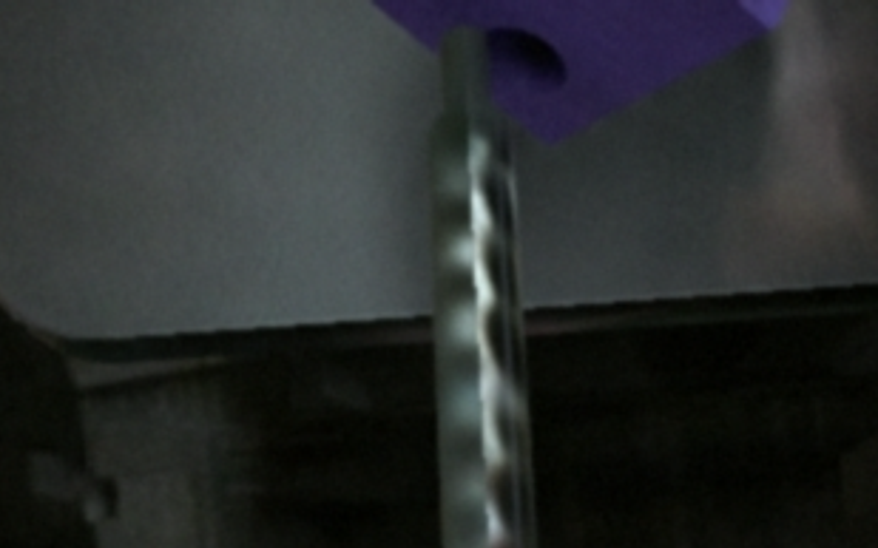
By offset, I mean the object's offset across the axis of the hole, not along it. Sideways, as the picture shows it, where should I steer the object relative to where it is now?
Further right

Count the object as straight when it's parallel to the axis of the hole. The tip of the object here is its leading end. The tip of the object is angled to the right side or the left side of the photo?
It is angled to the left side.

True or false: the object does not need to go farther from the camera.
False

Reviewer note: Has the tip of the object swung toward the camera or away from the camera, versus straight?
The tip has swung 8° away from the camera.
